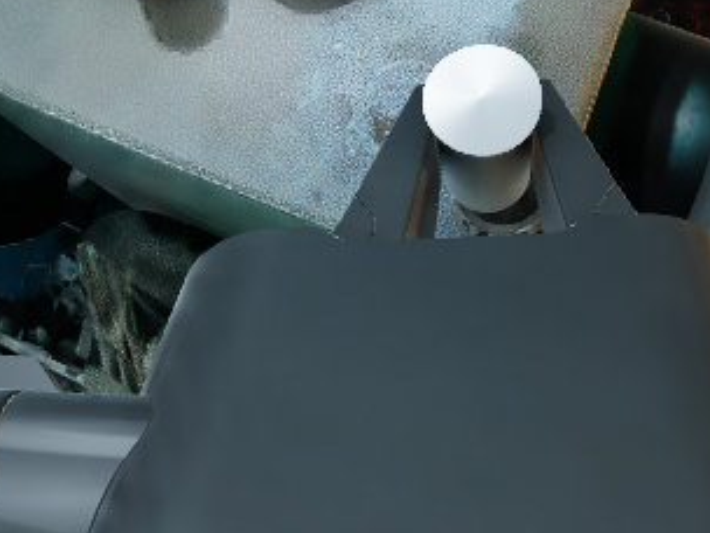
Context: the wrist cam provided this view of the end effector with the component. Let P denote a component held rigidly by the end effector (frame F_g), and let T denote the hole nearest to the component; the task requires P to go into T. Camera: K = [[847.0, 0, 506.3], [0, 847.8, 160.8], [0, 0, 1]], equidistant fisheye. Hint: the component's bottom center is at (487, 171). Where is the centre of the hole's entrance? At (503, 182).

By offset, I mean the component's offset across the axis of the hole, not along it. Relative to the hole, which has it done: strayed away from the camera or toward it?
away
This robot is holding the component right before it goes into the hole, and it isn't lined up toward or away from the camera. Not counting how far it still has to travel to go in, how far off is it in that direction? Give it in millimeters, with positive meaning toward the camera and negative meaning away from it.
-2 mm
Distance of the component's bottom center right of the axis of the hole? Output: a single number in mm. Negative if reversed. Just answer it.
-4
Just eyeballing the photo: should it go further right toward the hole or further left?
It should go further right.
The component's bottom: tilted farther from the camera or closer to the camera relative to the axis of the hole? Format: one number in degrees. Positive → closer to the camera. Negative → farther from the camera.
-0.3
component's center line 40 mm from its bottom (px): (482, 109)
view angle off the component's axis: 17.0°
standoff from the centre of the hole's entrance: 3 mm
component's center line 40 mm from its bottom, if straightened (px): (488, 108)
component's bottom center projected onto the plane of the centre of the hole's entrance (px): (487, 175)
